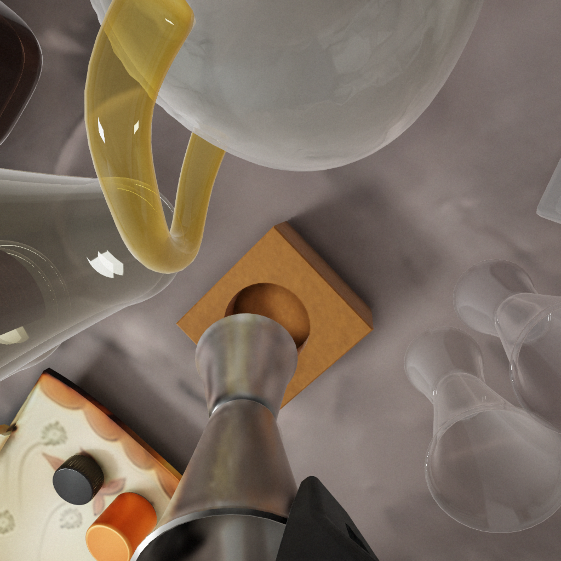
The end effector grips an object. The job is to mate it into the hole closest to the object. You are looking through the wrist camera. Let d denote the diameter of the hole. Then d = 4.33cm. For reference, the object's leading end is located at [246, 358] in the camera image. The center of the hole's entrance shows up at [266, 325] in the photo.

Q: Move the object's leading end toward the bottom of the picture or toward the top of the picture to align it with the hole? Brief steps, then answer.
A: Leading end at [246, 358], hole at [266, 325]
Gap along the axis ≈ 53.8 mm
Pushed straight in, it lands at [271, 321]
Its miss has a component of 4.9 px toward the top of the picture
Scale that way ≈ 1.96 px/mm
Offset = 4.9 / 1.96 = 2.5 mm
So: Down

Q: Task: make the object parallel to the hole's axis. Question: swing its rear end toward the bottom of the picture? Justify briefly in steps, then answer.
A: Leading end at [246, 358]
50 mm back along its center line: [240, 452]
If it were straight, that would be at [206, 419]
The difference has a component of 34.4 px toward the bottom of the picture
At about 3.27 px/mm, that's 34.4 / 3.27 = 10.5 mm
Its rear end leans asin(10.5 / 50) = 12° that way, so its leading end points toward the top of the picture
So: No

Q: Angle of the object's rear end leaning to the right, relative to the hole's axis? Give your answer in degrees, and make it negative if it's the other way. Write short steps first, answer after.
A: Leading end at [246, 358]
50 mm back along its center line: [240, 452]
If it were straight, that would be at [206, 419]
The difference has a component of 32.0 px to the right
At about 3.44 px/mm, that's 32.0 / 3.44 = 9.3 mm
Its rear end leans asin(9.3 / 50) = 11° that way, so its leading end points to the left
So: 11

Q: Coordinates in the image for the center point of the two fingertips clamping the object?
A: [249, 550]

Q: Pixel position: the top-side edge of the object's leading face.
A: [245, 312]

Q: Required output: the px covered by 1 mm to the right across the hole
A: 2.0
